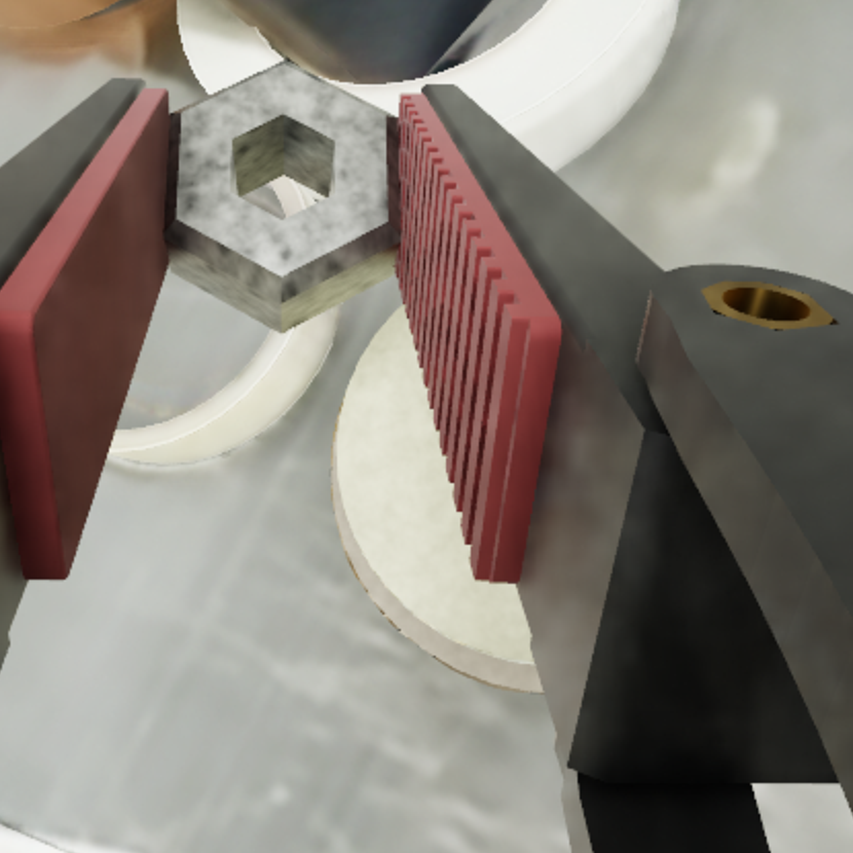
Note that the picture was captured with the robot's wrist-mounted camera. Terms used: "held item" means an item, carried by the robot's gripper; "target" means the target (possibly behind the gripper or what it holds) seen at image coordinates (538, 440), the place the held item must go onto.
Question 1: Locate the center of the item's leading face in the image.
(283, 222)
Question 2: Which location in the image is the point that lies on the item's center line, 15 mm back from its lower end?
(282, 168)
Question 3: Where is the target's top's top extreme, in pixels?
(522, 245)
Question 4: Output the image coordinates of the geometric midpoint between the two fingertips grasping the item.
(283, 174)
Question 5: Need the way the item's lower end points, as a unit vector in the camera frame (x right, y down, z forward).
[-0.01, 0.31, 0.95]
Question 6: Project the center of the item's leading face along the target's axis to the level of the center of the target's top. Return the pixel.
(352, 310)
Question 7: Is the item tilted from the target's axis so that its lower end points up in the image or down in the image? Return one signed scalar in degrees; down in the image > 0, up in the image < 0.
0.0
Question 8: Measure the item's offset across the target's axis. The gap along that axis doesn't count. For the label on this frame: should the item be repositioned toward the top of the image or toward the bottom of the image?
Bottom
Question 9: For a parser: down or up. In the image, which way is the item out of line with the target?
up
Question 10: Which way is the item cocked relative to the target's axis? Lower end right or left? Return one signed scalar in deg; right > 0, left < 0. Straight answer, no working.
-19.6
